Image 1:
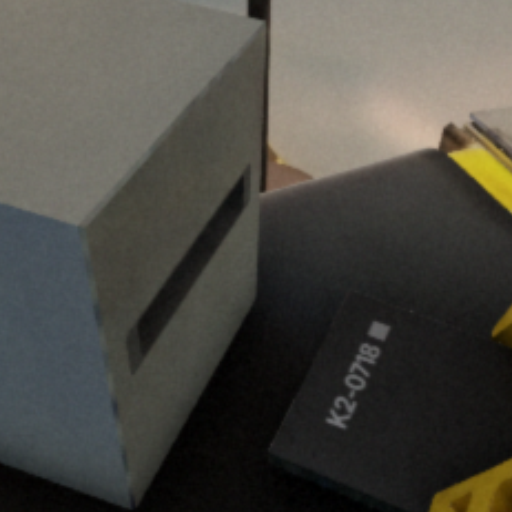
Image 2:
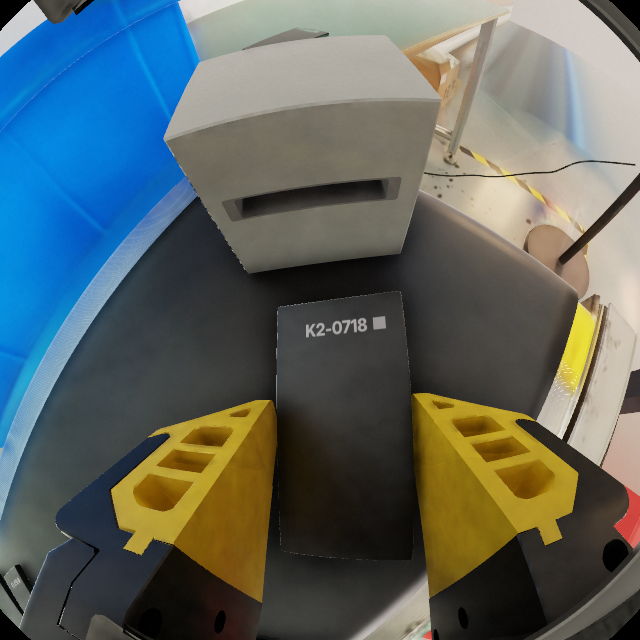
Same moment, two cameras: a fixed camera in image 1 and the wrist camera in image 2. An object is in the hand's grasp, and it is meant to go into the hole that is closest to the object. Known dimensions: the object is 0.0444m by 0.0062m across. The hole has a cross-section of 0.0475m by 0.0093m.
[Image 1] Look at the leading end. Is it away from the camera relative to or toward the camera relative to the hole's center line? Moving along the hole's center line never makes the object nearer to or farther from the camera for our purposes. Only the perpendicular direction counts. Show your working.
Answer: Image 1: leading end at (310, 371), hole at (197, 258)
Image 2: leading end at (338, 301), hole at (312, 197)
Let g be the gap along the axis, d the offset away from image 1's camera, and s the offset downward in image 1
s ≈ 15.5 mm
In image 1 it looks 30.7 mm out along the axis: 0.94 g + 0.33 d - 0.02 s = 30.7
In image 2 it looks 4.4 mm across the axis (right is positive): 0.68 d - 0.73 s = 4.4
Solving: g = 24.9 mm, d = 23.1 mm
=> away
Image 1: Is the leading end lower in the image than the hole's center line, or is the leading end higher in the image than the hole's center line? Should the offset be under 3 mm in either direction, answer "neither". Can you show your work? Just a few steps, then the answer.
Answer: Leading end at (310, 371), hole at (197, 258)
Gap along the axis ≈ 24.7 mm
Pushed straight in, it lands at (208, 339)
Its miss has a component of 73.4 px down in the image
Scale that way ≈ 4.73 px/mm
Offset = 73.4 / 4.73 = 15.5 mm
=> lower
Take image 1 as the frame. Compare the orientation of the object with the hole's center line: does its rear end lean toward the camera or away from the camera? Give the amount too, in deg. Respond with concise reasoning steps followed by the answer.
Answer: If it were straight, the object would be seen about 82° from end-on
It's seen about 79° from end-on
Its rear end leans 82 - 79 = 3° toward the camera, so its leading end points away from the camera
=> toward, 3°
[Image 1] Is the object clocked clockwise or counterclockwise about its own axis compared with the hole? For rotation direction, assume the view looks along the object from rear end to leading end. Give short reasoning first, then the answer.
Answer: Across its leading end, its midline runs from (267, 458) to (349, 295)
Matched to the hole, that would run from (267, 446) to (347, 308)
So it's rolled about 13° counterclockwise
=> counterclockwise
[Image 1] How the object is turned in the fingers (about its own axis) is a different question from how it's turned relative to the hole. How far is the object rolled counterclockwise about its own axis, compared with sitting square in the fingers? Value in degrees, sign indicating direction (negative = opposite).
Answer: 13
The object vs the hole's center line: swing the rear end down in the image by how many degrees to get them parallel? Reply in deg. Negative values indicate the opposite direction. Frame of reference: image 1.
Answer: -4
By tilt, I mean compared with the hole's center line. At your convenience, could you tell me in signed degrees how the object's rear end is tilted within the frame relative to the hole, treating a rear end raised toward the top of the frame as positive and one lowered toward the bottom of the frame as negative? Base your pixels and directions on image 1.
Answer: -4°
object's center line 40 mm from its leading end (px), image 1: (484, 439)
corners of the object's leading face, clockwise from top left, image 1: (349, 287), (348, 302), (268, 463), (266, 452)
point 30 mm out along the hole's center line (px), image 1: (342, 301)
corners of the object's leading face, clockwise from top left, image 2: (277, 306), (400, 289), (401, 296), (283, 311)
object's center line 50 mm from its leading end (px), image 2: (343, 448)
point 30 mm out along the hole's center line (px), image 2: (323, 282)
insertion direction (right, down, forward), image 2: [-0.11, -0.94, 0.32]
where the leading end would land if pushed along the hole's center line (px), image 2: (329, 243)
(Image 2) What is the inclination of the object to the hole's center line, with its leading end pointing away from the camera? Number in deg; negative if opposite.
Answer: 0
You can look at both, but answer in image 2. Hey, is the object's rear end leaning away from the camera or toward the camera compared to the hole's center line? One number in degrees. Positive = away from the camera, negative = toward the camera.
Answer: 0
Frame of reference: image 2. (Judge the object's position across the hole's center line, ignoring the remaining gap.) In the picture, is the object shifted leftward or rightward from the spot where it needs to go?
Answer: It's shifted rightward.
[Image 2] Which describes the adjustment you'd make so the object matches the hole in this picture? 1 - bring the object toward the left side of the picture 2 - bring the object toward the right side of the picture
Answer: 1
